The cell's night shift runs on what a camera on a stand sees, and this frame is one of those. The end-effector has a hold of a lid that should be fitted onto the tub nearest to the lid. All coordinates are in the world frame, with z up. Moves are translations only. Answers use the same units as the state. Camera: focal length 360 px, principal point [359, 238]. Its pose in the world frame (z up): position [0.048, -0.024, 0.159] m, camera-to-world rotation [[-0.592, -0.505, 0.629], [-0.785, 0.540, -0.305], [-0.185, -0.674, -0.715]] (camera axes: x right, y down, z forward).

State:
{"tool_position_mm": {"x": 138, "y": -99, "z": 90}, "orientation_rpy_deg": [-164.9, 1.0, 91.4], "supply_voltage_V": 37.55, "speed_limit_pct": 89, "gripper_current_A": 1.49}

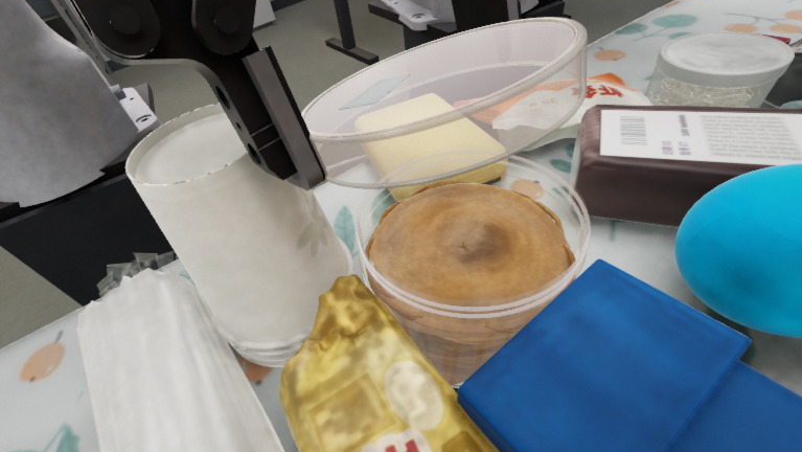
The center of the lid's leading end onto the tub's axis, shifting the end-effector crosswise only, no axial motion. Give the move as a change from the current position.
{"x": -14, "y": 1, "z": 0}

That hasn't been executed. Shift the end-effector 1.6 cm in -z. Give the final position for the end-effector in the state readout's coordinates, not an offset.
{"x": 138, "y": -99, "z": 74}
